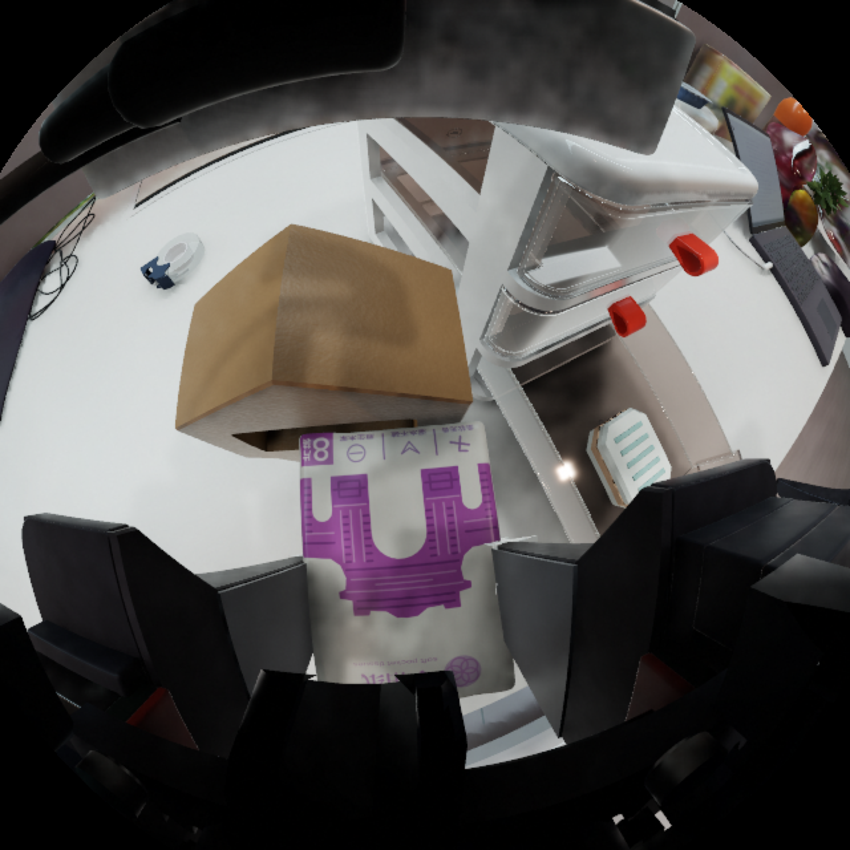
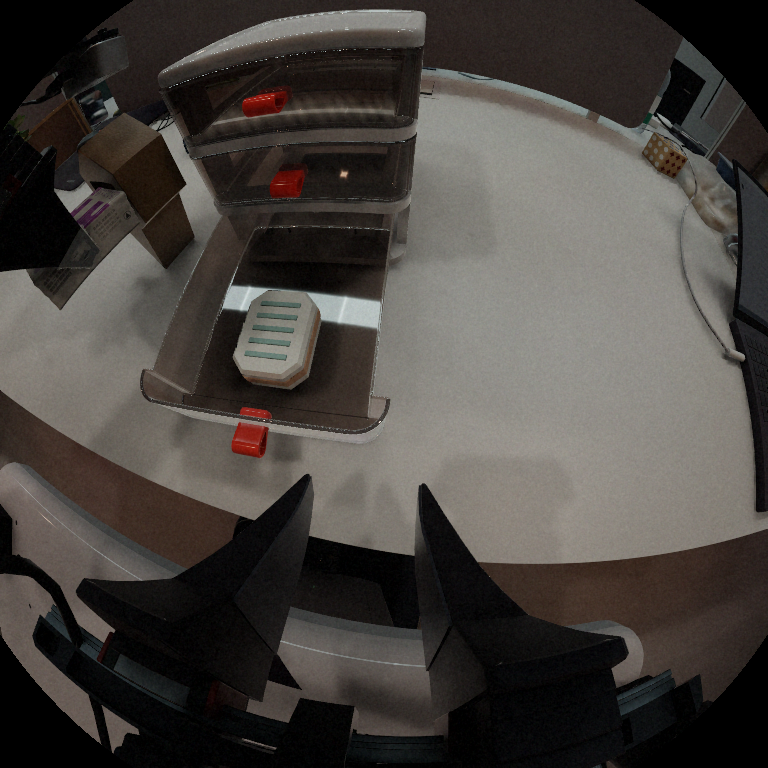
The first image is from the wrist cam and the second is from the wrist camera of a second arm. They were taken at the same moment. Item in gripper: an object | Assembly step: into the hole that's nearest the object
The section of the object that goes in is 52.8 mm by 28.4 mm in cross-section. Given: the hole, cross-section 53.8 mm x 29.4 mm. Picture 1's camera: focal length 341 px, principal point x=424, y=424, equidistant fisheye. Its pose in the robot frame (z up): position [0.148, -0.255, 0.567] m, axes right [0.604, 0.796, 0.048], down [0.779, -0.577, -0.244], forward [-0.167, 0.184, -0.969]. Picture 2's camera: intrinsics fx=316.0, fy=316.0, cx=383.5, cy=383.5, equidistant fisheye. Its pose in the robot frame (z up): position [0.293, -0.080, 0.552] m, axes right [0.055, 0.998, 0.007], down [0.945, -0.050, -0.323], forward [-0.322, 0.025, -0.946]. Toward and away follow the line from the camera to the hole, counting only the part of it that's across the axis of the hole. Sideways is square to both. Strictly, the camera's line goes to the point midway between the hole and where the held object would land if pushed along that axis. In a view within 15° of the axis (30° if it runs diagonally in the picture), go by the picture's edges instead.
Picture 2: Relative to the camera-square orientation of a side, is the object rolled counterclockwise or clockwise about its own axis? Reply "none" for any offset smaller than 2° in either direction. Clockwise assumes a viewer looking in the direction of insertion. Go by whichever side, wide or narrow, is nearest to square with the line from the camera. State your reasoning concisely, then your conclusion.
Across its leading end, its midline runs from x=110, y=187 to x=126, y=216
Square to the camera, that would run from x=108, y=188 to x=129, y=216
So it's rolled about 20° clockwise
=> clockwise

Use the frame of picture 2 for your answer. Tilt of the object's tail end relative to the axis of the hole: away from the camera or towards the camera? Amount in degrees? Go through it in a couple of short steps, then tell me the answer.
If it were straight, the object would be seen about 78° from end-on
It's seen about 75° from end-on
Its tail end leans 78 - 75 = 3° towards the camera, so its leading end points away from the camera
=> towards, 3°

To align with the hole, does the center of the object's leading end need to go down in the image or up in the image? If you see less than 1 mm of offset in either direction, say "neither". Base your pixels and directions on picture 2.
up

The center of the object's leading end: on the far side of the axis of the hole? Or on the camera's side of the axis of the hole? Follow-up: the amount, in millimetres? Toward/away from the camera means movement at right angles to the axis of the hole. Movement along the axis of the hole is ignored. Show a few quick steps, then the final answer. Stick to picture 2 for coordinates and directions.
Picture 2: leading end at x=118, y=202, hole at x=108, y=195
Picture 1: leading end at x=392, y=439, hole at x=328, y=437
Let g be the gap along the axis, d the offset away from picture 2's camera, and s the offset downward in picture 2
s ≈ 9.7 mm
In picture 2 it looks -2.1 mm out along the axis: 0.98 g + 0.21 d = -2.1
In picture 1 it looks 19.5 mm across the axis (right is positive): -0.84 d + 0.54 s = 19.5
Solving: g = 1.5 mm, d = -17.0 mm
=> camera's side, 17.0 mm

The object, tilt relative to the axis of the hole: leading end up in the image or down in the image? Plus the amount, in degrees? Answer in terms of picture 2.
down, 5°

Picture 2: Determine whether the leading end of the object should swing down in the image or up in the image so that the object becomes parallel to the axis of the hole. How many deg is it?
up, 5°

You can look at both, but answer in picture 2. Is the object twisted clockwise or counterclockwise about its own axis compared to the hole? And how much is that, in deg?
0°
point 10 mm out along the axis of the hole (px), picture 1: x=329, y=470
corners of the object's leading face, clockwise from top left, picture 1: x=296, y=432, x=484, y=416, x=468, y=444, x=320, y=457
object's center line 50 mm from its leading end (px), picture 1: x=408, y=606
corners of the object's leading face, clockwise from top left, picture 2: x=98, y=185, x=125, y=189, x=142, y=221, x=114, y=212
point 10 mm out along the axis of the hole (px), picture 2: x=99, y=205
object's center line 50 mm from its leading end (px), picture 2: x=65, y=255
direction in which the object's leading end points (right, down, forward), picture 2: [0.47, -0.80, 0.38]
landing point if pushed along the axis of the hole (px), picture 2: x=120, y=201
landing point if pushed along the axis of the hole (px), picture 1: x=392, y=435

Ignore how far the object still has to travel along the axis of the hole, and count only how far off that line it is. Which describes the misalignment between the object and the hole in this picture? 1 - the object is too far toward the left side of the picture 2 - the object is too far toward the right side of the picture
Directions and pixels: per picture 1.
2

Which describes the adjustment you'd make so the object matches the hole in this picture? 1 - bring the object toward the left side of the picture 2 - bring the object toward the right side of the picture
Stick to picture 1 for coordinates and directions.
1
